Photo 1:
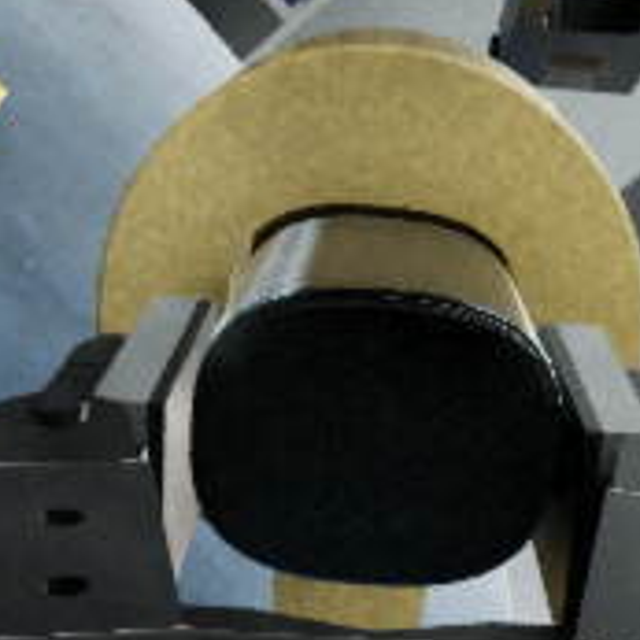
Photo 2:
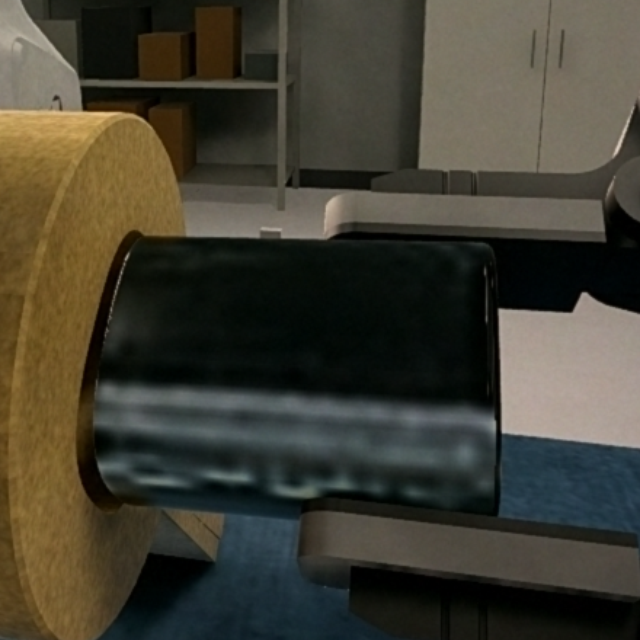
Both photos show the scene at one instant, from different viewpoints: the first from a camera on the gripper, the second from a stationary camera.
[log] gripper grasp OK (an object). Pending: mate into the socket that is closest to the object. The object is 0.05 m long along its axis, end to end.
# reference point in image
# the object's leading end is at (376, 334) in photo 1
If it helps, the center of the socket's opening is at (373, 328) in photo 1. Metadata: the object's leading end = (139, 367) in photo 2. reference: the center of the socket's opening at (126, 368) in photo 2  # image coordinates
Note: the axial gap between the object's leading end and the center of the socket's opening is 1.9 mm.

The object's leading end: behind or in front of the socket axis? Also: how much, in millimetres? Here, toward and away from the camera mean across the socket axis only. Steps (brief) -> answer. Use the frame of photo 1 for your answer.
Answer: Photo 1: leading end at (376, 334), socket at (373, 328)
Photo 2: leading end at (139, 367), socket at (126, 368)
Let g be the gap along the axis, d the offset away from photo 1's camera, and s the offset to the right in photo 1
s ≈ 0.5 mm
In photo 1 it looks 0.8 mm out along the axis: 0.26 g + 0.96 d - 0.01 s = 0.8
In photo 2 it looks 1.9 mm out along the axis: 0.95 g + 0.28 d + 0.11 s = 1.9
Solving: g = 1.8 mm, d = 0.3 mm
So: 0.3 mm behind

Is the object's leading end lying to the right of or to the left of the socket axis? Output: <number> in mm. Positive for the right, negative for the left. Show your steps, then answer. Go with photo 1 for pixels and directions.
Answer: Leading end at (376, 334), socket at (373, 328)
Gap along the axis ≈ 1.9 mm
Pushed straight in, it lands at (377, 330)
Its miss has a component of 4.0 px to the right
Scale that way ≈ 7.36 px/mm
Offset = 4.0 / 7.36 = 0.5 mm
So: 0.5

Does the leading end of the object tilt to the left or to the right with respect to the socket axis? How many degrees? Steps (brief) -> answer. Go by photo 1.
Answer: Leading end at (376, 334)
30 mm back along its center line: (376, 393)
If it were straight, that would be at (370, 404)
The difference has a component of 4.2 px to the right
At about 8.8 px/mm, that's 4.2 / 8.8 = 0.5 mm
Its back end leans asin(0.5 / 30) = 1° that way, so its leading end points to the left
So: 1° left

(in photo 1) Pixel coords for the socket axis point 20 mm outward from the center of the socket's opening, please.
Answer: (369, 371)

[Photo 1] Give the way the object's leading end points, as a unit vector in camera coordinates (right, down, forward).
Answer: [-0.04, -0.26, 0.96]

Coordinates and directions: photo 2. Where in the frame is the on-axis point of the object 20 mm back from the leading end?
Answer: (273, 374)

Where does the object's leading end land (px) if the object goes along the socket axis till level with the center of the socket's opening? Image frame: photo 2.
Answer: (127, 366)

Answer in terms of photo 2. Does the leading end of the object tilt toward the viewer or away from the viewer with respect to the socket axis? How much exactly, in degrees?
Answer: 2° away

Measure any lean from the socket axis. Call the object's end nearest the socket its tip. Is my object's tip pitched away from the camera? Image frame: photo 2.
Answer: Yes.

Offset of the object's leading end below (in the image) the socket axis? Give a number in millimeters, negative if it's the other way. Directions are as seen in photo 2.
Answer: -0.4
